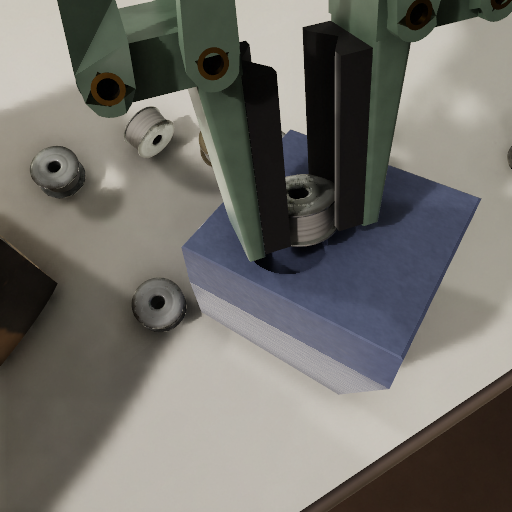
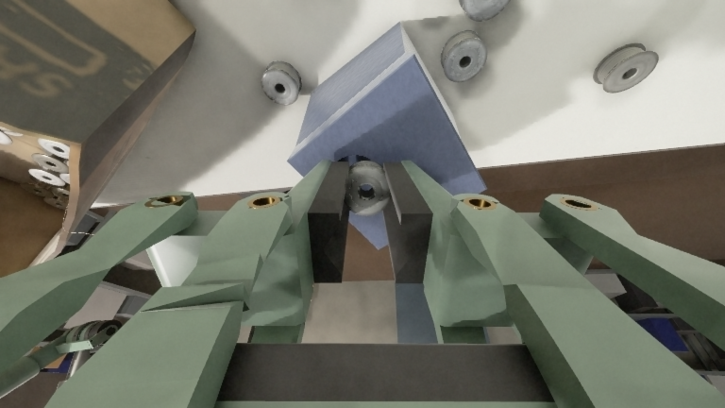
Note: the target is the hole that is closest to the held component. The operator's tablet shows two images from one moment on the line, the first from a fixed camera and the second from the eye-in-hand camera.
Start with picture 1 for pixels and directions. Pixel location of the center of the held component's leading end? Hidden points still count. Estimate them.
(302, 225)
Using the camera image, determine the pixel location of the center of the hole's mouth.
(286, 240)
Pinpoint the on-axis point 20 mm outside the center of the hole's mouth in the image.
(287, 193)
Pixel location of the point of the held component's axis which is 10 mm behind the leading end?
(299, 197)
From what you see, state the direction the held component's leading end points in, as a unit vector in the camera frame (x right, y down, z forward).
[0.14, 0.77, 0.63]
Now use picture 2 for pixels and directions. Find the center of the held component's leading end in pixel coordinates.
(366, 184)
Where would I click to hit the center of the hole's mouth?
(355, 180)
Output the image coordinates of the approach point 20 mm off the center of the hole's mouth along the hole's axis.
(355, 203)
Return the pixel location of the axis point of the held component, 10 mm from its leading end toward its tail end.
(366, 190)
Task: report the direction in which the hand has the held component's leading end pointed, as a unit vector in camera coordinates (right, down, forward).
[0.01, -0.33, 0.94]
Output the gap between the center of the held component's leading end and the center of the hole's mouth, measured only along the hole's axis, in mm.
4.5
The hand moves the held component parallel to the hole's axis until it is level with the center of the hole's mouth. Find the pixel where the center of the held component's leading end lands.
(365, 179)
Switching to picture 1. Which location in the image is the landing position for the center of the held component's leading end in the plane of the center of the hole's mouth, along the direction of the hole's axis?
(301, 235)
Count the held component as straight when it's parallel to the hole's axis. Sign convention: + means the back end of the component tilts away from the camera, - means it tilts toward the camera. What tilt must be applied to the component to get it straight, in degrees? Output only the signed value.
-12
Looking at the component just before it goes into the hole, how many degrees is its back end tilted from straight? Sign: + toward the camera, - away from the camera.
-12°
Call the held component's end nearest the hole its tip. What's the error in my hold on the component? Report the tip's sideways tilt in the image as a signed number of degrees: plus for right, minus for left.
8°
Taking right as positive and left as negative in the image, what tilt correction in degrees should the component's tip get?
-8°
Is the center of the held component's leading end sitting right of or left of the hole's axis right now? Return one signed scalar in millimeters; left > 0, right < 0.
-4.5
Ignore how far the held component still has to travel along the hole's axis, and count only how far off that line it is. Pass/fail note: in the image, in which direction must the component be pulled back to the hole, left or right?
Left
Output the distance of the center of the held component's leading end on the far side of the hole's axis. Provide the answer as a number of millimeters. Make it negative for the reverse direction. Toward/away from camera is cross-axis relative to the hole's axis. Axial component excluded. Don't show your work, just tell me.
+2.3
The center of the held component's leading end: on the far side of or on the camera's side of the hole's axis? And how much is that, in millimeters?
2.3 mm to the far side
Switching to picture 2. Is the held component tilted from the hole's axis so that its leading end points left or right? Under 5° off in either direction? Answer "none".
none
